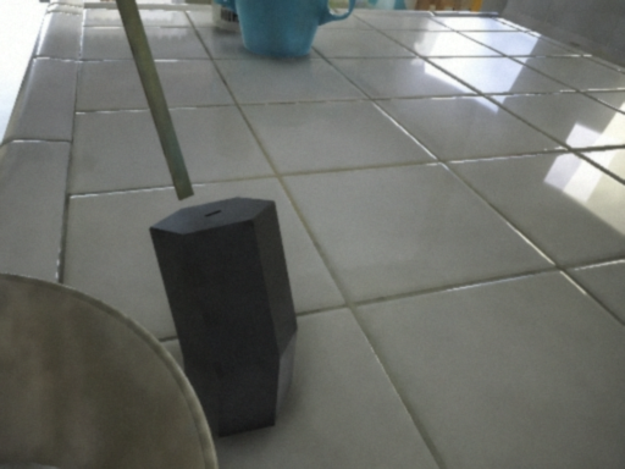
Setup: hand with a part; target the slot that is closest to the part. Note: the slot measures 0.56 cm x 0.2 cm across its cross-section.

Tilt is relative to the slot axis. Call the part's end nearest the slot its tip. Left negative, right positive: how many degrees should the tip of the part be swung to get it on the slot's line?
-4°
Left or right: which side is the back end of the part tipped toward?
Left
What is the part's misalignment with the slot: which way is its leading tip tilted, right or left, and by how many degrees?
Right, 4 degrees
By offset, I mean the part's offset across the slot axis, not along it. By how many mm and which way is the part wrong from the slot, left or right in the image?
6.3 mm left
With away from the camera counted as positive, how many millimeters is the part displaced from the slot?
5.5 mm
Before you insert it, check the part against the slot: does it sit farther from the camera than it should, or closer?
Farther
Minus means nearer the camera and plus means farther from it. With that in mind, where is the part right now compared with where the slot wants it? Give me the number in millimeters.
+5.5 mm
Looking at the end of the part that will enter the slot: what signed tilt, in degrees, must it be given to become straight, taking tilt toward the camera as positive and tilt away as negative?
4°
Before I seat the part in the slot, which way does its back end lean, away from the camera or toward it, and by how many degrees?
Toward the camera, by 4 degrees.
